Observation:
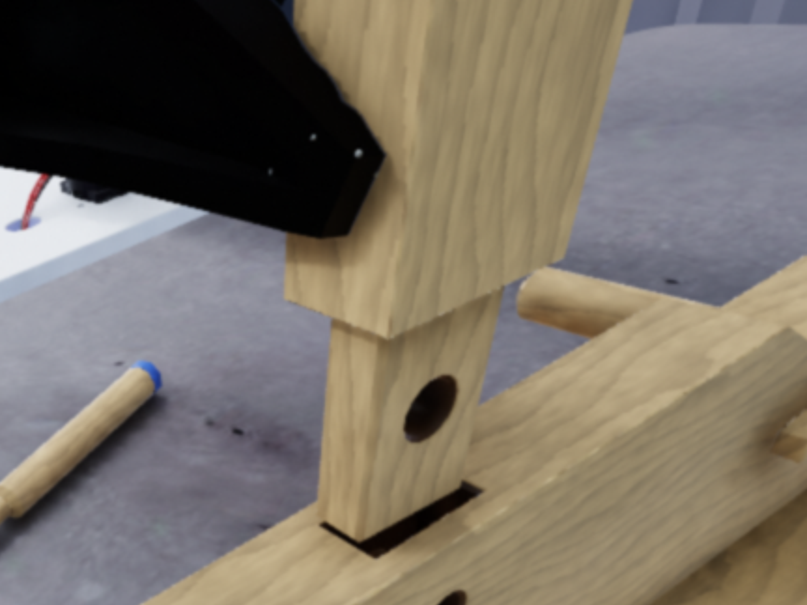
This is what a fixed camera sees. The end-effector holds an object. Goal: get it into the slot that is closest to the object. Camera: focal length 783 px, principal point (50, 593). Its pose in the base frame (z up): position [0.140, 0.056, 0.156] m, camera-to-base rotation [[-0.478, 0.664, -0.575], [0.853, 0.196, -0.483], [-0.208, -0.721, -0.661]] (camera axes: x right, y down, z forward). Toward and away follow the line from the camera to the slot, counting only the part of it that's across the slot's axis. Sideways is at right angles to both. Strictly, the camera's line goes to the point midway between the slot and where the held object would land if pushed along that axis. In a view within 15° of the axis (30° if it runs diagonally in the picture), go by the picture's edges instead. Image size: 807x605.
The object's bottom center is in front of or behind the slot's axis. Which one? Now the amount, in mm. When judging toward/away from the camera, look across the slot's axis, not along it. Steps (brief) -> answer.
Bottom at (387, 504), slot at (401, 507)
Gap along the axis ≈ 2.3 mm
Pushed straight in, it lands at (385, 515)
Its miss has a component of 8.8 px toward the viewer
Scale that way ≈ 3.83 px/mm
Offset = 8.8 / 3.83 = 2.3 mm
=> in front, 2.3 mm
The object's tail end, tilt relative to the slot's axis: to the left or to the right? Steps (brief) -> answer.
Bottom at (387, 504)
50 mm back along its center line: (438, 162)
If it were straight, that would be at (419, 166)
The difference has a component of 19.0 px to the right
At about 9.41 px/mm, that's 19.0 / 9.41 = 2.0 mm
Its tail end leans asin(2.0 / 50) = 2° that way, so its bottom points to the left
=> right
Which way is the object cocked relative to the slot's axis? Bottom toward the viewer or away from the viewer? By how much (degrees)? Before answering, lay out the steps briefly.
If it were straight, the object would be seen about 52° from end-on
It's seen about 54° from end-on
Its tail end leans 54 - 52 = 2° away from the viewer, so its bottom points toward the viewer
=> toward, 2°
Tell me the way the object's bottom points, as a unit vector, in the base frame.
[0.03, -0.04, -1.00]
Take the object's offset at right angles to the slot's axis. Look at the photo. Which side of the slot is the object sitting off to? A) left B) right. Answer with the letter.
A
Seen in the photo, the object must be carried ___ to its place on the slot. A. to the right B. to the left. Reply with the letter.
A
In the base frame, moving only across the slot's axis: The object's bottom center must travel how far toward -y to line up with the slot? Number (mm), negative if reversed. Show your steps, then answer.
Move to the right ≈ 2.2 mm, along [-0.15, 0.99, 0.00]
Move away from the viewer ≈ 2.3 mm, along [-0.99, -0.15, 0.00]
y: 2.2 × 0.99 + 2.3 × -0.15 = 1.8 mm
=> -1.8
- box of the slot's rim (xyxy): [321, 463, 482, 557]
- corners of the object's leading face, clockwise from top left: (311, 517), (412, 464), (463, 490), (358, 547)
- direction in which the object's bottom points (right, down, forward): [0.16, 0.73, 0.66]
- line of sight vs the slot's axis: 52°
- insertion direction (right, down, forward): [0.21, 0.72, 0.66]
